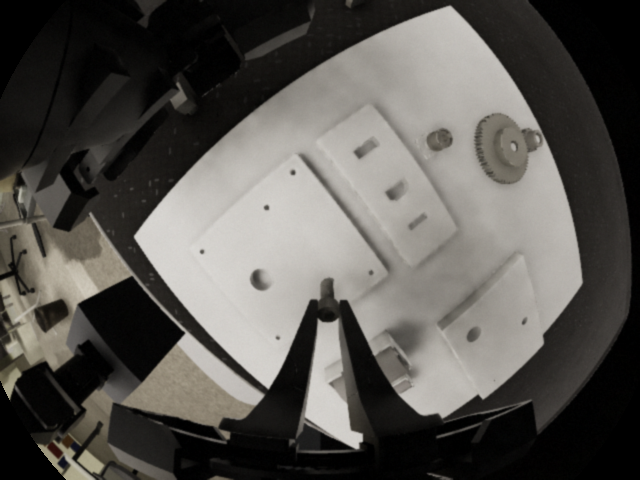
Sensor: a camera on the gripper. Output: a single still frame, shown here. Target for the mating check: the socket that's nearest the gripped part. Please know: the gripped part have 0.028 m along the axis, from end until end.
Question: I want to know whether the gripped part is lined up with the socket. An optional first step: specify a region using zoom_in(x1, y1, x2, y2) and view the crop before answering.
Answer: zoom_in(270, 230, 370, 330)
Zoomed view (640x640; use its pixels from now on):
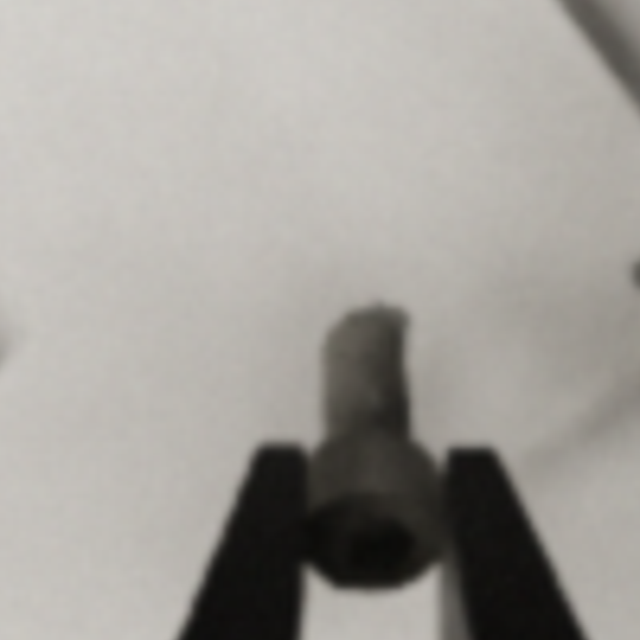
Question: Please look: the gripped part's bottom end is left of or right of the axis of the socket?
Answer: Left
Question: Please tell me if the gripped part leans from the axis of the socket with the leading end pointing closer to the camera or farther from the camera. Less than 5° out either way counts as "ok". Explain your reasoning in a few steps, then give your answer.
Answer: Leading end at (362, 345)
20 mm back along its center line: (369, 479)
If it were straight, that would be at (369, 425)
The difference has a component of 57.3 px farther from the camera
At about 10.16 px/mm, that's 57.3 / 10.16 = 5.6 mm
Its rear end leans asin(5.6 / 20) = 16° that way, so its leading end points closer to the camera
=> Closer
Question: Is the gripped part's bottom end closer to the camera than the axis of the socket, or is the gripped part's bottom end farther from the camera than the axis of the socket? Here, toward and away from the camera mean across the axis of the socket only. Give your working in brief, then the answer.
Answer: Leading end at (362, 345), socket at (376, 340)
Gap along the axis ≈ 20.1 mm
Pushed straight in, it lands at (357, 281)
Its miss has a component of 60.7 px closer to the camera
Scale that way ≈ 8.31 px/mm
Offset = 60.7 / 8.31 = 7.3 mm
=> Closer
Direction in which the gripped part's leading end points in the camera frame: [-0.01, -0.45, 0.89]
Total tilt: 16°
